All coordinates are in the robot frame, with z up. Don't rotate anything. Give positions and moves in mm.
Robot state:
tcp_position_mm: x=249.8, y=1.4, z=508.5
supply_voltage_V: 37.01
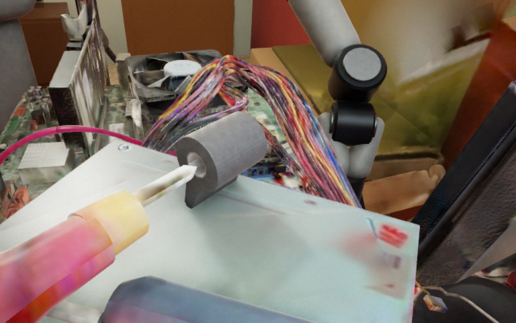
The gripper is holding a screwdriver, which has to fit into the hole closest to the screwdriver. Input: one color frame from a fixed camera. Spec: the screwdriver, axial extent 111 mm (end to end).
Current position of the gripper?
x=249.8, y=1.4, z=508.5
